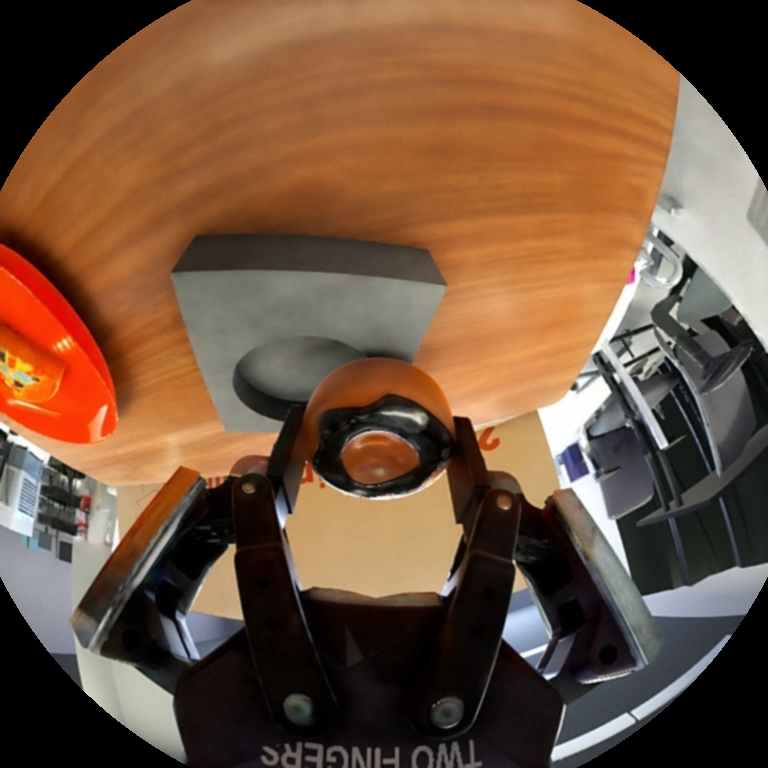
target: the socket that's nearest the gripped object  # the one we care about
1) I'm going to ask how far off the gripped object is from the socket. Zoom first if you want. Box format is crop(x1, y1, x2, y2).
crop(110, 190, 580, 660)
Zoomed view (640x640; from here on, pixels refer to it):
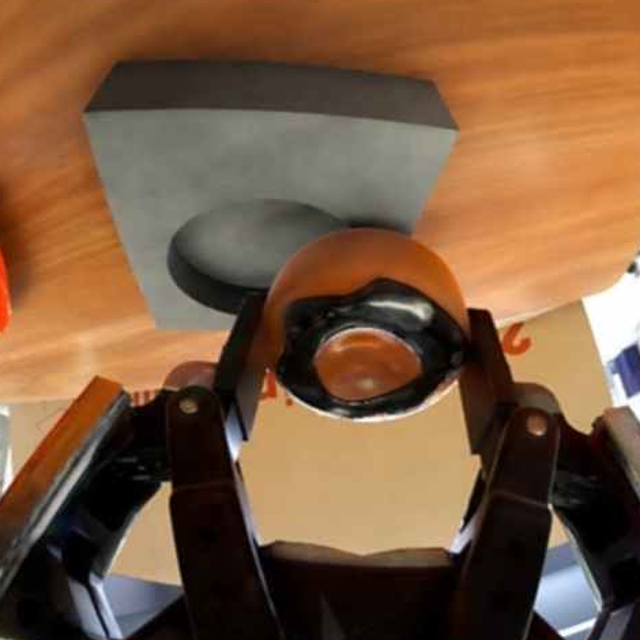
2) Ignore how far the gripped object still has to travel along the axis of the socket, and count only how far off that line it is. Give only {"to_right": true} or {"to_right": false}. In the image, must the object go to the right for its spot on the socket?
{"to_right": false}
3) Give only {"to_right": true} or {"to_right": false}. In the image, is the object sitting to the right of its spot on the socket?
{"to_right": true}
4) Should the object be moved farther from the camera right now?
No
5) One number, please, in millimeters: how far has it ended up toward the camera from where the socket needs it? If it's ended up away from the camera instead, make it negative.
-3.8 mm
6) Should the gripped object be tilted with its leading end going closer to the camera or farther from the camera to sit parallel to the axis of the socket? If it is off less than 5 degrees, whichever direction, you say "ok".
Closer
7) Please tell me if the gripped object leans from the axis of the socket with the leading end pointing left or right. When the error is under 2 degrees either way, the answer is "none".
Right
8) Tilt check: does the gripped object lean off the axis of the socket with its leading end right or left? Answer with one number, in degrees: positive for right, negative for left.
11
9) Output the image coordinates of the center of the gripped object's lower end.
[366, 308]
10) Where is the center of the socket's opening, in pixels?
[265, 269]
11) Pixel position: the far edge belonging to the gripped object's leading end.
[360, 371]
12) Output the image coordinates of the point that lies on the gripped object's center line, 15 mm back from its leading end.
[365, 340]
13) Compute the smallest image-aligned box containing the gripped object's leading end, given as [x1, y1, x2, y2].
[275, 225, 457, 371]
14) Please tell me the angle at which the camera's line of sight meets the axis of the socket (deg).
55
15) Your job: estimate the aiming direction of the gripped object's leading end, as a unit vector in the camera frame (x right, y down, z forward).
[0.01, -0.53, 0.85]
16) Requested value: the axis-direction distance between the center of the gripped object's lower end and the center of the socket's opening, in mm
15.6
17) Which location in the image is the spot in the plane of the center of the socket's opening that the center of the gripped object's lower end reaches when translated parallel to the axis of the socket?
[359, 268]
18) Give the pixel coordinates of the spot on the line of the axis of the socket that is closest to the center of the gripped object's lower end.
[266, 312]
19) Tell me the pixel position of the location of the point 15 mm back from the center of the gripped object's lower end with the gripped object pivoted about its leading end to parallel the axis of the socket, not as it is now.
[373, 351]
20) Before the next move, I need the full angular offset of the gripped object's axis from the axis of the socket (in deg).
25
